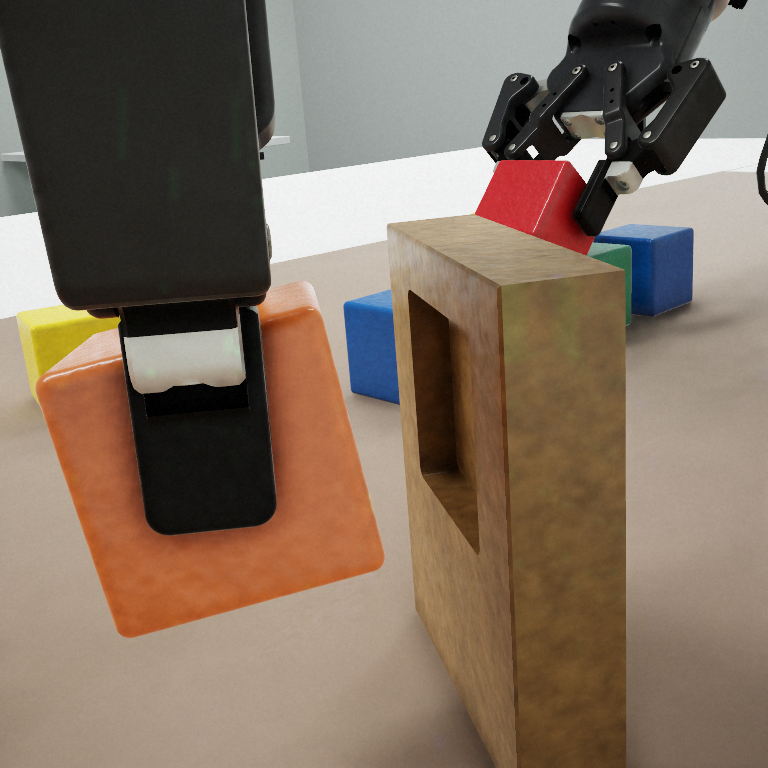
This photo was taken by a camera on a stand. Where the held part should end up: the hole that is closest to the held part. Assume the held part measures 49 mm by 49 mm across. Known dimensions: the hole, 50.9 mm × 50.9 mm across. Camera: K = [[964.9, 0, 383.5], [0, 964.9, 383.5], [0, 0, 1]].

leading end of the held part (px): [346, 409]
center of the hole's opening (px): [441, 413]
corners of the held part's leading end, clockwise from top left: [311, 278], [319, 305], [389, 570], [366, 486]
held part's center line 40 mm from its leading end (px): [146, 463]
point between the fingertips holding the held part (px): [216, 479]
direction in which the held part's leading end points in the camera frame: [0.97, -0.26, 0.05]
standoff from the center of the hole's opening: 27.1 mm
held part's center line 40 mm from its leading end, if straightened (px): [137, 440]
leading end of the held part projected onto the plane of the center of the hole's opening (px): [479, 390]

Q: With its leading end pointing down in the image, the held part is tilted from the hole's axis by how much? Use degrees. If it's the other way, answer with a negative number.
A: -7

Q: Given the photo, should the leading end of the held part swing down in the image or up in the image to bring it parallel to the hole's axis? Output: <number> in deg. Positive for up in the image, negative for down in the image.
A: -7

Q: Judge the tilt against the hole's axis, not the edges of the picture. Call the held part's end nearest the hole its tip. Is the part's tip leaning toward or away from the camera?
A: It's leaning toward the camera.

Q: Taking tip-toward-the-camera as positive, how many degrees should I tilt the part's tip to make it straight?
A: -8 degrees

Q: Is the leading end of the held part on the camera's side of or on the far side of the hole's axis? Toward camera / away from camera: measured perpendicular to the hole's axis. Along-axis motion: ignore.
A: camera's side

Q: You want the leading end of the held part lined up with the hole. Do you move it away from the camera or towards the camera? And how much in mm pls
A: away, 34.1 mm

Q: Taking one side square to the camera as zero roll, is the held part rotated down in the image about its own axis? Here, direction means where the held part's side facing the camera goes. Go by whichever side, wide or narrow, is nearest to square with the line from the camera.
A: yes

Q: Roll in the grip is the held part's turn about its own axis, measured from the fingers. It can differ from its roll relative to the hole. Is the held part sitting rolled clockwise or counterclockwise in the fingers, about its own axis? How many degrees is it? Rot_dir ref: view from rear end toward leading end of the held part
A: counterclockwise, 5°

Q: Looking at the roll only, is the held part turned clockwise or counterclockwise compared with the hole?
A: counterclockwise

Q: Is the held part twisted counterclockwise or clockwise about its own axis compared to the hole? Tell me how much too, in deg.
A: counterclockwise, 6°
